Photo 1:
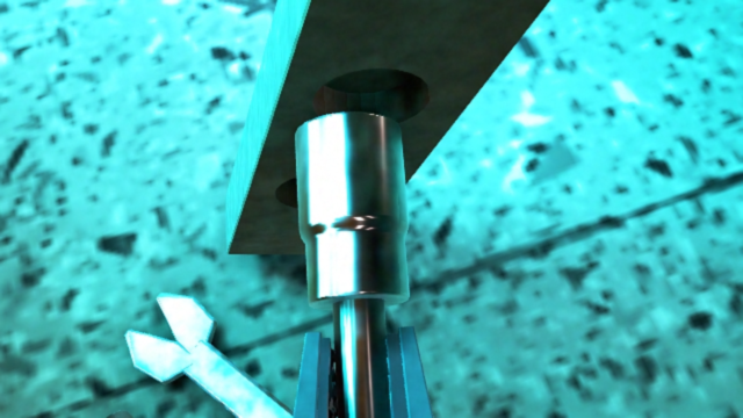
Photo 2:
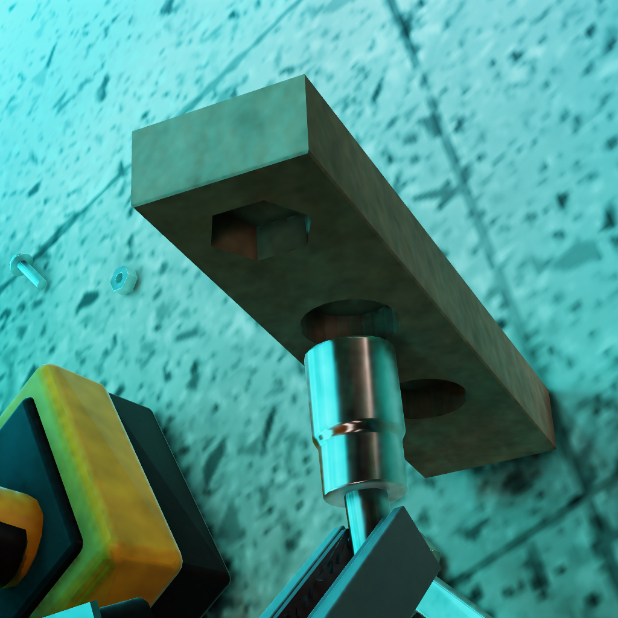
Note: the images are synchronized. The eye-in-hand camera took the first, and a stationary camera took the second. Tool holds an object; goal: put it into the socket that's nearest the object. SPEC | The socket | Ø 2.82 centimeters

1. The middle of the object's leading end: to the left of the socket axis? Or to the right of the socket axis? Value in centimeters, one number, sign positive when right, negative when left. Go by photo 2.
-0.07
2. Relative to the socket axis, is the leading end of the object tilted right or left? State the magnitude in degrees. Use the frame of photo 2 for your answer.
3° left
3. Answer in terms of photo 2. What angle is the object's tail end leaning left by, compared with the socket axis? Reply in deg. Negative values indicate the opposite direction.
-3
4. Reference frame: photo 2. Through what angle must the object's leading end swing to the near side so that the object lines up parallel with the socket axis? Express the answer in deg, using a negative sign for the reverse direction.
-5
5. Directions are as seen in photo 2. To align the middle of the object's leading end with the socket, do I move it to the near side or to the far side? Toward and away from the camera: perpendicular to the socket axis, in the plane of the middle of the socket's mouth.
Near side
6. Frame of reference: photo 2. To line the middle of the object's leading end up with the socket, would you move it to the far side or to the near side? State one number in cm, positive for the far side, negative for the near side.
-0.92
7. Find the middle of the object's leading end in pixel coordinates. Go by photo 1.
(347, 131)
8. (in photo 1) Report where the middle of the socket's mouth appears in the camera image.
(371, 100)
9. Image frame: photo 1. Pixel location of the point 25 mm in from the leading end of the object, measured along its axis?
(354, 230)
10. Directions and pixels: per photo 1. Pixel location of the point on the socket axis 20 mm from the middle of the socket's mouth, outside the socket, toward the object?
(379, 177)
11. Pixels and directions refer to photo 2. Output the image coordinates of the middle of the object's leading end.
(349, 353)
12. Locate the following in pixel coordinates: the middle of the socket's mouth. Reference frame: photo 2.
(350, 324)
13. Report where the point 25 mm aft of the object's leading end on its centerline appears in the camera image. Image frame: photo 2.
(359, 436)
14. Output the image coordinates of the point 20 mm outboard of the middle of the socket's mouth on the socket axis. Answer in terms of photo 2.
(354, 388)
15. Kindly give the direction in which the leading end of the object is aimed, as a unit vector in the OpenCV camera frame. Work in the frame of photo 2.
[-0.10, -0.91, 0.41]
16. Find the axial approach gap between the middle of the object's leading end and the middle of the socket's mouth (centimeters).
0.43
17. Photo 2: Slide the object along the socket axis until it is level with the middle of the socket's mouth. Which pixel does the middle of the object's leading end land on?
(348, 340)
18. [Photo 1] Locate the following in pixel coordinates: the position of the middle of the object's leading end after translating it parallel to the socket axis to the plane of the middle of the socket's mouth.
(346, 116)
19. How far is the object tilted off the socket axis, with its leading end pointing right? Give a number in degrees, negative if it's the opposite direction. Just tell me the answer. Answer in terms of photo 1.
1
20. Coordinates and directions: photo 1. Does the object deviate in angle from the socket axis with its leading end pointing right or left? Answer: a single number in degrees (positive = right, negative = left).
1
